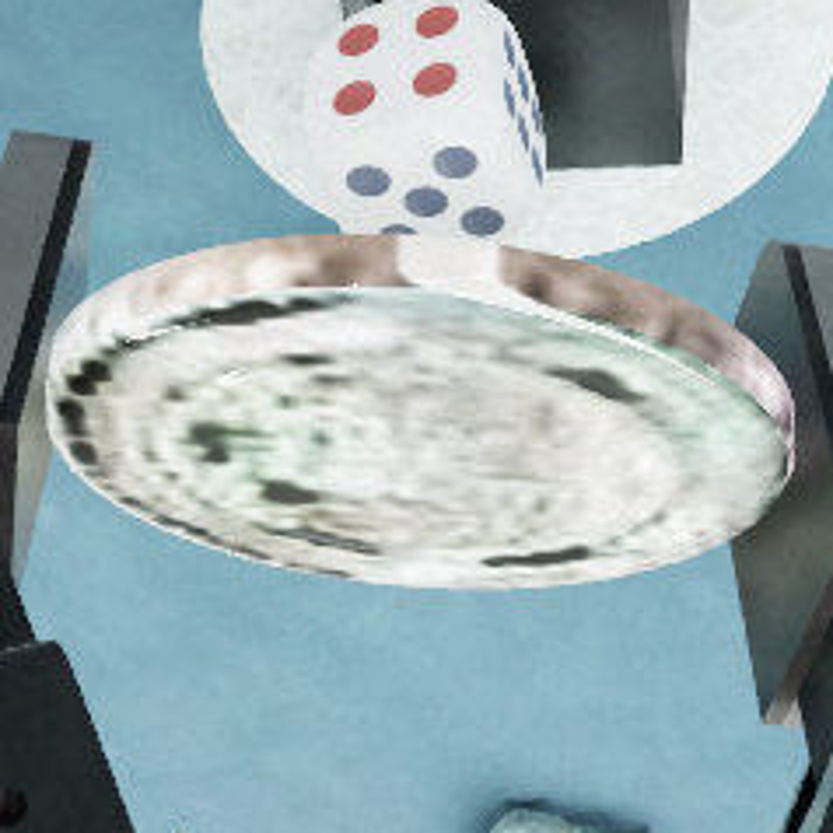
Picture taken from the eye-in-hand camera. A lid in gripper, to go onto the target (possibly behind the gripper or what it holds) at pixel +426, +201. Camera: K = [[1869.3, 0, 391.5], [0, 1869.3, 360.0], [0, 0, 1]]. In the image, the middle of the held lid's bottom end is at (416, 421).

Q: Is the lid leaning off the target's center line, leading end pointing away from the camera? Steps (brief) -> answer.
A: If it were straight, the lid would be seen about 54° from end-on
It's seen about 66° from end-on
Its tail end leans 66 - 54 = 12° away from the camera, so its leading end points toward the camera
=> no
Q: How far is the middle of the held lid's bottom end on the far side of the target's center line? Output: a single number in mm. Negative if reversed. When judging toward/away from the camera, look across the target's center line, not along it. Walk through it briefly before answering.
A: Leading end at (416, 421), target at (426, 201)
Gap along the axis ≈ 19.7 mm
Pushed straight on, it lands at (423, 238)
Its miss has a component of 37.7 px away from the camera
Scale that way ≈ 7.78 px/mm
Offset = 37.7 / 7.78 = 4.8 mm
=> 4.8
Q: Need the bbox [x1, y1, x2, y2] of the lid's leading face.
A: [46, 233, 791, 553]
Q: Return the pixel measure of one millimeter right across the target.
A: 11.7
